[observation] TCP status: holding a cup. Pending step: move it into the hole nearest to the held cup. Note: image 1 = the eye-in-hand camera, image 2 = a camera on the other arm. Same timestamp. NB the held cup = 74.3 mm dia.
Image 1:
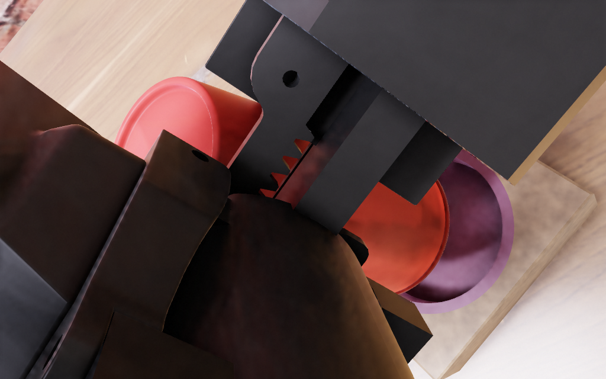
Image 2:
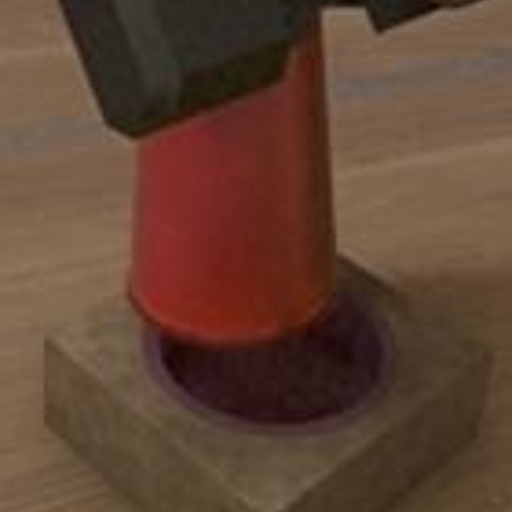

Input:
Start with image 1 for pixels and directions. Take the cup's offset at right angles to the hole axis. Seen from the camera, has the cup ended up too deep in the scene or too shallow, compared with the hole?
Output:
Too deep
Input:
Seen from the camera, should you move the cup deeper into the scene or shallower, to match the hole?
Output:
Shallower
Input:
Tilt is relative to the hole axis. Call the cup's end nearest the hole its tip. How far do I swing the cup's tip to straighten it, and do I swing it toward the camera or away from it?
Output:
5°, away from the camera
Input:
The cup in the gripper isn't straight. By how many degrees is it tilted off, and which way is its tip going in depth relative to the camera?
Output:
5°, tip toward the camera
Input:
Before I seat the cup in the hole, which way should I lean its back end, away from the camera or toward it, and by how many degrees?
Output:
Toward the camera, by 5 degrees.
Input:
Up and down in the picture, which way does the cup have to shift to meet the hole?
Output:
Up
